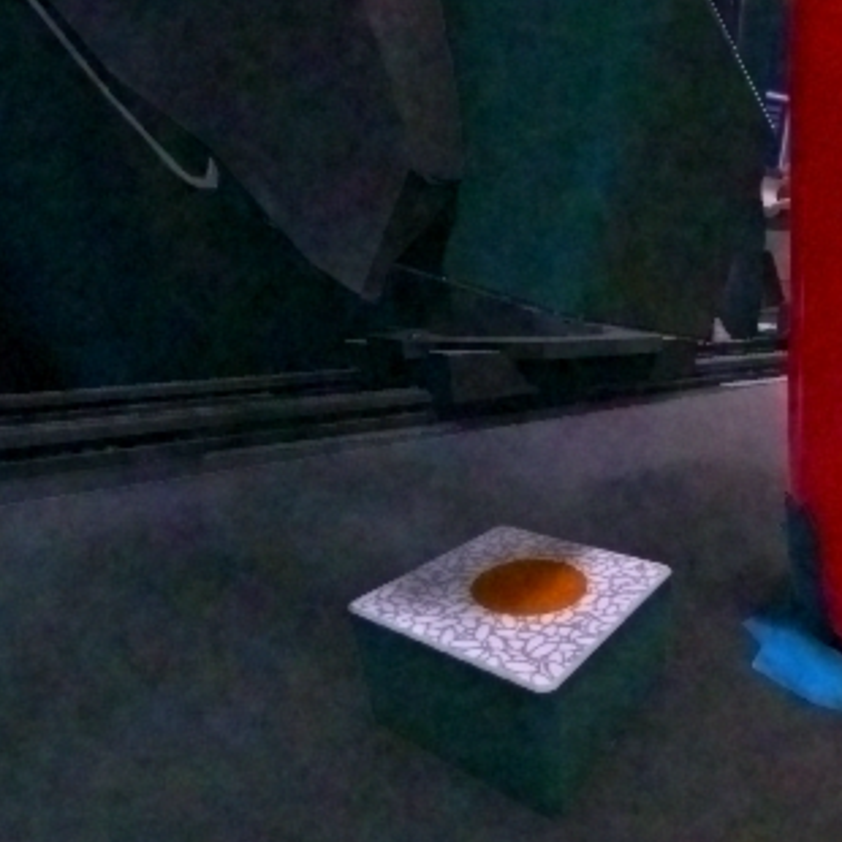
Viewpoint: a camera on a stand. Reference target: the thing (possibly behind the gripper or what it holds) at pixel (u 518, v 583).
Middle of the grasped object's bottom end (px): [512, 291]
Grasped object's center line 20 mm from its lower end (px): [554, 59]
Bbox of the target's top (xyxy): [338, 522, 678, 694]
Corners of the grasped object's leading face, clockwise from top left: [242, 218], [486, 275], [709, 344], [569, 324]
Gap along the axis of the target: 40.0 mm
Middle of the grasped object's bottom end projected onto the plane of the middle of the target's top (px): [532, 600]
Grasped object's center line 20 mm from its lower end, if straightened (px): [496, 55]
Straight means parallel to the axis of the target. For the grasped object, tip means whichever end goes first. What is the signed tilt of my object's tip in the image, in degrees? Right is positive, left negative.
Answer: -15°
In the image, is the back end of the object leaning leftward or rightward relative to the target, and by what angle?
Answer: Rightward, 15°
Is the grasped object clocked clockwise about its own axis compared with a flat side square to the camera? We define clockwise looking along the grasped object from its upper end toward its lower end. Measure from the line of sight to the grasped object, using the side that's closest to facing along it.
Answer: Yes
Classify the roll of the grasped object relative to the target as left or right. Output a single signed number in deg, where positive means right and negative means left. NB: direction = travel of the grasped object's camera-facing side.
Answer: 3
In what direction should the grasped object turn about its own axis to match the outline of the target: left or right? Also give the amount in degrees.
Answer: Left, 3 deg
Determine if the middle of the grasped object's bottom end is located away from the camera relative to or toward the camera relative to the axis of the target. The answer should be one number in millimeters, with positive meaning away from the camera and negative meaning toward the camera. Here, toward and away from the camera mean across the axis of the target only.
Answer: -5.7
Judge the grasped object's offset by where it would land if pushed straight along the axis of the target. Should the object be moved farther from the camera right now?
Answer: Yes
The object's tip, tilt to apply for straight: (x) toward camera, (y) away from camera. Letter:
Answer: x
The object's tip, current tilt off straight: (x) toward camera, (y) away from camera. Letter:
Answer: y
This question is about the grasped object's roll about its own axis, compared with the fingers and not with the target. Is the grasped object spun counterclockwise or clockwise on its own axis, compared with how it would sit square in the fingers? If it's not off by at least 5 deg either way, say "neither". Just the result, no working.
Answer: neither
